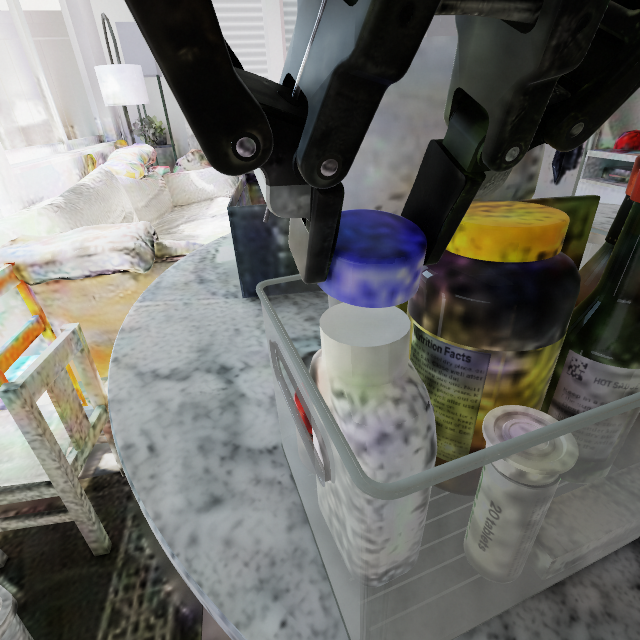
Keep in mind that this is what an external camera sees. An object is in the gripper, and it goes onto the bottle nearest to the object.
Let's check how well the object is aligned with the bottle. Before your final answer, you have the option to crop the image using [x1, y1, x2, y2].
[270, 200, 460, 390]
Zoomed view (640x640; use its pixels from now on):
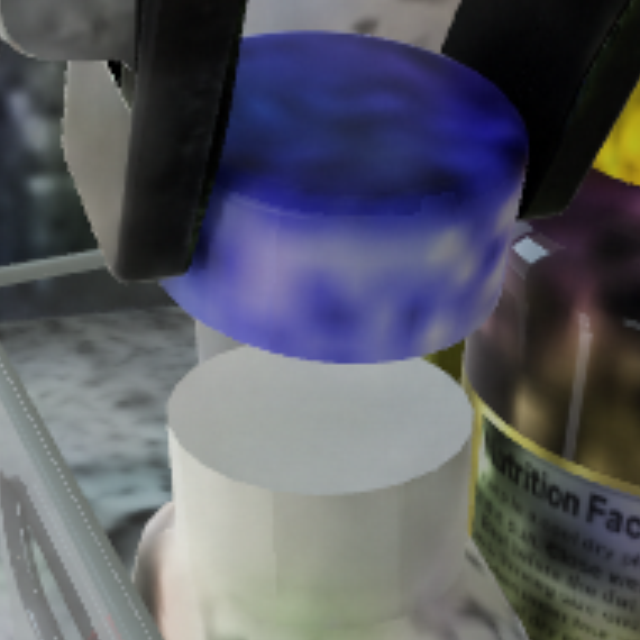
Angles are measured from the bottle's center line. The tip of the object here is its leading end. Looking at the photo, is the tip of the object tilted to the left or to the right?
To the left.
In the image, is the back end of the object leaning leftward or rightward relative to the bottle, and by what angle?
Rightward, 5°
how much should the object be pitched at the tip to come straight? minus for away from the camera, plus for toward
+9°
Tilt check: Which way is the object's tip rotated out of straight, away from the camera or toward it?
The tip is rotated 9° away from the camera.
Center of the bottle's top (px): (319, 406)
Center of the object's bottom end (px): (322, 255)
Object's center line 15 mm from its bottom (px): (338, 129)
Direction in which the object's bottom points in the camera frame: [-0.03, 0.77, 0.63]
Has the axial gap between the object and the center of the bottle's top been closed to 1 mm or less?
No
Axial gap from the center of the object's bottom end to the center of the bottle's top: 18.7 mm
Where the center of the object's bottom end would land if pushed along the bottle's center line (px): (319, 405)
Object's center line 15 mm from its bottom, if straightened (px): (325, 119)
